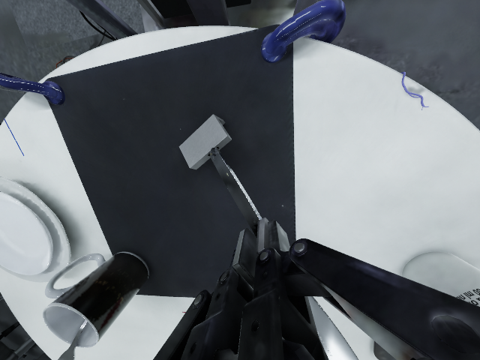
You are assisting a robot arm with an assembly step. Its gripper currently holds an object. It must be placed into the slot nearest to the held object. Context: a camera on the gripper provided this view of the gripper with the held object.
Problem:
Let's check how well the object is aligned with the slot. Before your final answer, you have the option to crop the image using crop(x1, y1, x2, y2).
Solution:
crop(180, 110, 280, 210)
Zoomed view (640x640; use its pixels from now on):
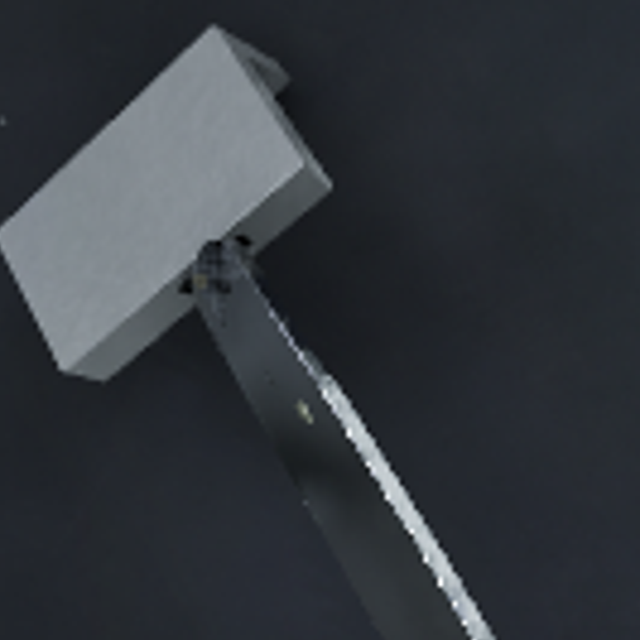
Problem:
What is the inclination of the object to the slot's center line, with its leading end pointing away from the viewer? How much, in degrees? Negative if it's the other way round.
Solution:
1
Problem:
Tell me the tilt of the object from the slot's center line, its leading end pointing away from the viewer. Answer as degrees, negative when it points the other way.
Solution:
1
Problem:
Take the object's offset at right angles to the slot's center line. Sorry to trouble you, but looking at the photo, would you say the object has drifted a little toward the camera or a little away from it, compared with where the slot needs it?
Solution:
toward
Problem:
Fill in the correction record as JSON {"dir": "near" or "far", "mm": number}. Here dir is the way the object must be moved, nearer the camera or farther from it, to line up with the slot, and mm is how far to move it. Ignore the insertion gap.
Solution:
{"dir": "far", "mm": 6.7}
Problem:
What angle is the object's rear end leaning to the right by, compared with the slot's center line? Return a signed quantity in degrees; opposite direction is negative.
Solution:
1
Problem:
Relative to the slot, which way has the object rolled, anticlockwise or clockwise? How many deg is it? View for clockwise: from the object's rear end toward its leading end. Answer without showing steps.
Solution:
anticlockwise, 23 degrees
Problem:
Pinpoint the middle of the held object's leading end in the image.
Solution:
(206, 252)
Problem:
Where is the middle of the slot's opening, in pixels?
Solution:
(215, 265)
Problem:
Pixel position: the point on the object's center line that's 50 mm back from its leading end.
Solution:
(357, 502)
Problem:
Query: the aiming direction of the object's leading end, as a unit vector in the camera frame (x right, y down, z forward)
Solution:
[-0.51, -0.80, 0.33]
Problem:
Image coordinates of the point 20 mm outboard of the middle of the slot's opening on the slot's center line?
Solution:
(268, 357)
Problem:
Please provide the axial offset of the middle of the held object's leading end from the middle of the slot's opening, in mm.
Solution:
1.4 mm
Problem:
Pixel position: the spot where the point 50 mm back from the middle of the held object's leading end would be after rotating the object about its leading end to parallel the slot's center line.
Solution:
(355, 507)
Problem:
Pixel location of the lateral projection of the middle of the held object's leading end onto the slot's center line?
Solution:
(218, 271)
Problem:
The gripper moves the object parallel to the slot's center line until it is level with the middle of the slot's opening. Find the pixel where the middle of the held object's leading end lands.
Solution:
(202, 246)
